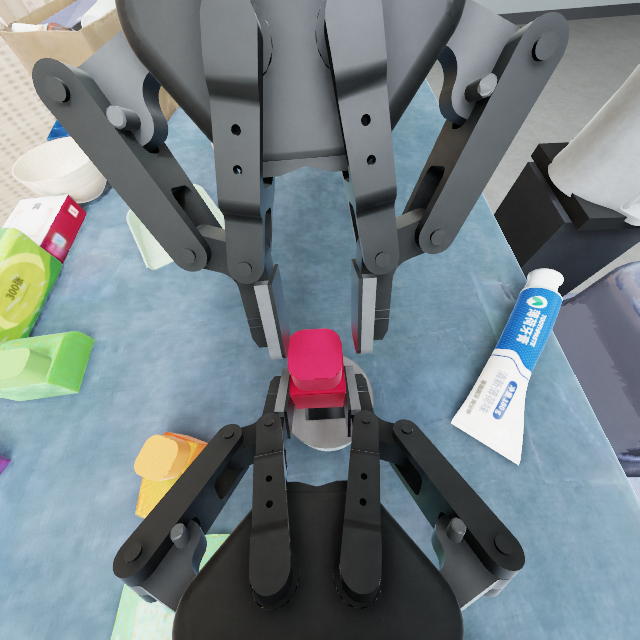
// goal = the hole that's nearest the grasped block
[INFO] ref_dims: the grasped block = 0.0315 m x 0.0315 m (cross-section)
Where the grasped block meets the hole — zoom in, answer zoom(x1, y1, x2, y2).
zoom(250, 320, 360, 430)
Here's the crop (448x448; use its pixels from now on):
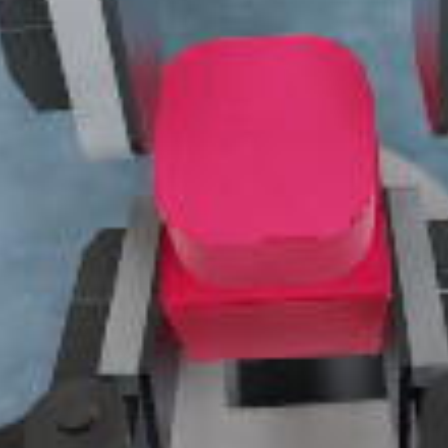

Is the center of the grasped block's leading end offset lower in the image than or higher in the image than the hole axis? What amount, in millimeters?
Higher, 1.2 mm
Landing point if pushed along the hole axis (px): (289, 305)
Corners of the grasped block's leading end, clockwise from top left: (189, 182), (365, 172), (381, 353), (190, 364)
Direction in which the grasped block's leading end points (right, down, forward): [0.04, 0.50, 0.87]

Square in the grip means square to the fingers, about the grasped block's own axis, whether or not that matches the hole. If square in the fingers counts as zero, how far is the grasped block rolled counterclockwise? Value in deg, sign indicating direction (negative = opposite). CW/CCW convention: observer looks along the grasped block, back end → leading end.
1
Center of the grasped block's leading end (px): (281, 264)

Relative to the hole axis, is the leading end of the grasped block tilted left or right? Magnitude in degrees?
Left, 1°
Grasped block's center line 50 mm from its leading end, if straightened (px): (263, 167)
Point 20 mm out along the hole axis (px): (308, 287)
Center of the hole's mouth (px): (310, 311)

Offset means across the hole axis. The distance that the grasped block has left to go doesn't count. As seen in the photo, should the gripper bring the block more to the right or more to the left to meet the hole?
It should bring it more to the right.

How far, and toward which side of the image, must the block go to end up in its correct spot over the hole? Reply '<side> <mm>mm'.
right 4.3mm
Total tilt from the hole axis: 2°
